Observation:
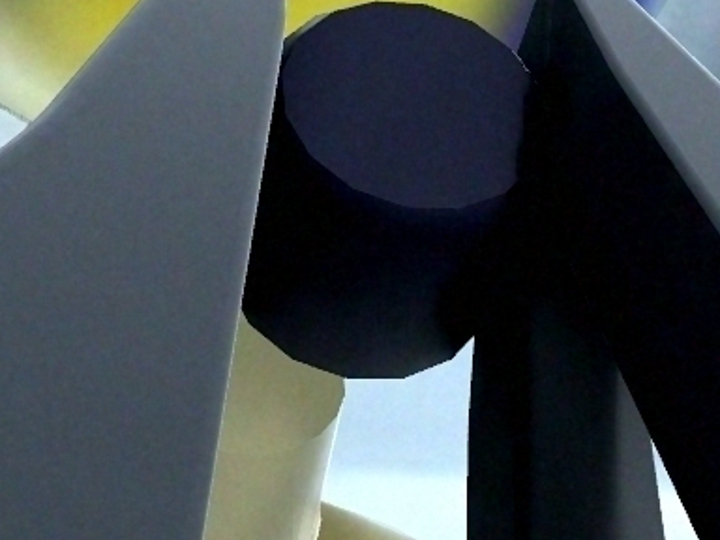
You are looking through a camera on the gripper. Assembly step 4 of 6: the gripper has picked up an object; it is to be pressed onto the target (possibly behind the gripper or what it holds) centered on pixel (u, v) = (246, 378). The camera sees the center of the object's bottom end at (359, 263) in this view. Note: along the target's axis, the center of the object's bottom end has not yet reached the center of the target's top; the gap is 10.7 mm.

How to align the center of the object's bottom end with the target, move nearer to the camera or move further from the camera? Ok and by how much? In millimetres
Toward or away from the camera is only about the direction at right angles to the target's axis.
0.6 mm further
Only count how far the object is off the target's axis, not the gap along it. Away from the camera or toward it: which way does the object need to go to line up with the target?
away
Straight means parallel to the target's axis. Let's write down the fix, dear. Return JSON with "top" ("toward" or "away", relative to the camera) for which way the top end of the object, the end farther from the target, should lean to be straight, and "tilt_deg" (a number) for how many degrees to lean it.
{"top": "away", "tilt_deg": 13}
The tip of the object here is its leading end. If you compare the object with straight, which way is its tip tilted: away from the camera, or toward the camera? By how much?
Away from the camera, 13 degrees
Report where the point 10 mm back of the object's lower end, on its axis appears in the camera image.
(398, 150)
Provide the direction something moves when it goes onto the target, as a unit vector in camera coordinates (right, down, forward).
[-0.22, 0.82, 0.53]
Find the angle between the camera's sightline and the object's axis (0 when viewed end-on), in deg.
36
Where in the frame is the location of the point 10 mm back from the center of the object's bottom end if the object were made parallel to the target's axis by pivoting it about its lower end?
(391, 118)
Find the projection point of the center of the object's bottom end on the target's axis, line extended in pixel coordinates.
(271, 239)
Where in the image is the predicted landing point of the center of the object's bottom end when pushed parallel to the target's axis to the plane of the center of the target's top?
(329, 400)
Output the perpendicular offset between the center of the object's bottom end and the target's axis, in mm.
5.0
